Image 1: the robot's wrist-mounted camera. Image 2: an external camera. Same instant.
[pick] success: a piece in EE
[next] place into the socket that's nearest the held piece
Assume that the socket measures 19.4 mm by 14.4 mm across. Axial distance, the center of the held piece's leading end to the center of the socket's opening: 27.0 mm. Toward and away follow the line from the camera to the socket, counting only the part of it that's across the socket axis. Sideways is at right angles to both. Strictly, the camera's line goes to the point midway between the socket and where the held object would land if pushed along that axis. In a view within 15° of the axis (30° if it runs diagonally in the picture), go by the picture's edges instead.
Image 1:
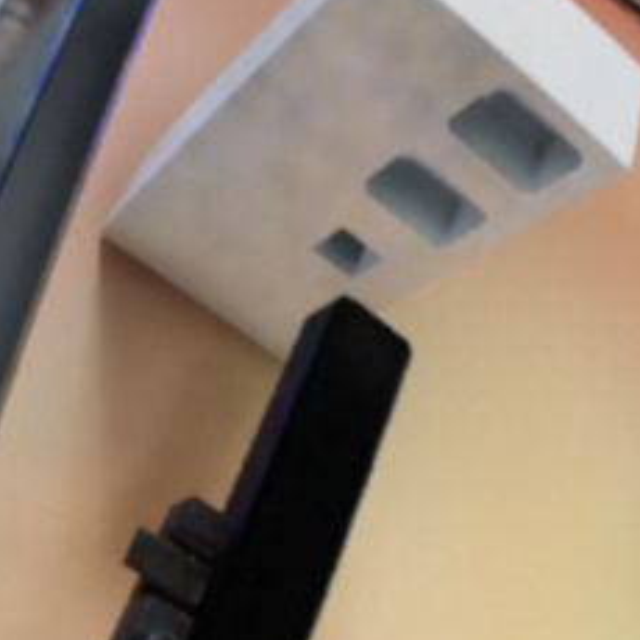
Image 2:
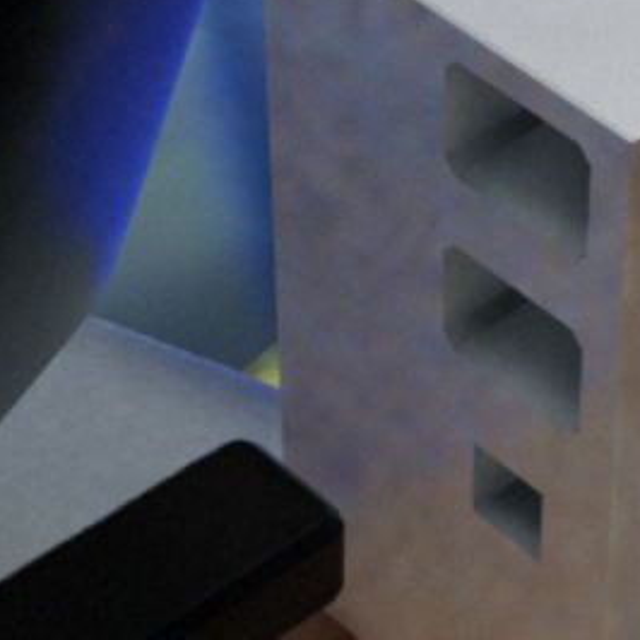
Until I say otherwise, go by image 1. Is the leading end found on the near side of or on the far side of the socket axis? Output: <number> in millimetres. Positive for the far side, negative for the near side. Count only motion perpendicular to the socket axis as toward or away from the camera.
4

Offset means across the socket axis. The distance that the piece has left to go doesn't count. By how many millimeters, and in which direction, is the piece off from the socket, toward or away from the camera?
4 mm away from the camera

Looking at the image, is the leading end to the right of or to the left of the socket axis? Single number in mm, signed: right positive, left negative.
-2

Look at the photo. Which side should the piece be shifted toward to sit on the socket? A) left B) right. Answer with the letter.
B

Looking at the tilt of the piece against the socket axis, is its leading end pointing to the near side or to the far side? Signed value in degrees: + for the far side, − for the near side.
1
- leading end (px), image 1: [363, 326]
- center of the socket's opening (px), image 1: [424, 202]
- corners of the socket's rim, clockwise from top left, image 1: [357, 186], [407, 149], [492, 218], [439, 250]
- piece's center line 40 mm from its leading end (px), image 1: [280, 538]
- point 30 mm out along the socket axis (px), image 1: [374, 333]
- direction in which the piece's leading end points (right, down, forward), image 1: [0.34, -0.81, 0.48]
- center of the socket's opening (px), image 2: [510, 340]
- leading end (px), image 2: [299, 507]
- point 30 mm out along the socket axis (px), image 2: [275, 496]
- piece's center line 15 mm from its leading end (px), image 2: [172, 589]
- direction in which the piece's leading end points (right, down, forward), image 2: [0.70, -0.41, 0.59]
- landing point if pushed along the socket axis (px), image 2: [507, 367]
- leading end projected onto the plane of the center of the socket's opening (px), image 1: [408, 210]

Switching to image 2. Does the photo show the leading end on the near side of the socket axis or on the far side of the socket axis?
far side
